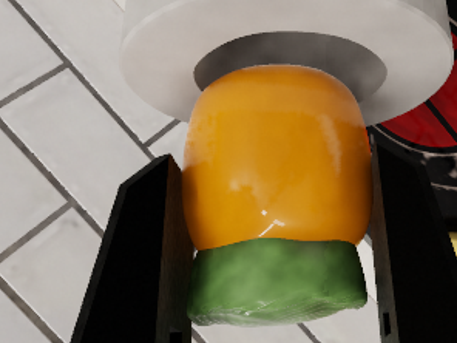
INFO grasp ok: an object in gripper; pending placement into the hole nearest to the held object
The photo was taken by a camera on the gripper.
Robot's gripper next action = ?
Move the object 2.9 mm right and 4.1 mm to the near side. Then slide it straight in.
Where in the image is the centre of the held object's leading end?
[278, 89]
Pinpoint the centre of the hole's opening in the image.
[292, 79]
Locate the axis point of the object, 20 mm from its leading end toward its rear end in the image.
[279, 178]
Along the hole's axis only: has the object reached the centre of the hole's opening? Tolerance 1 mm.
yes
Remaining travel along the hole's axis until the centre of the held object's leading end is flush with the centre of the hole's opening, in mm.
0.4 mm
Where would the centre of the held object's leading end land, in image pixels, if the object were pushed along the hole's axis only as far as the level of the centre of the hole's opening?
[278, 88]
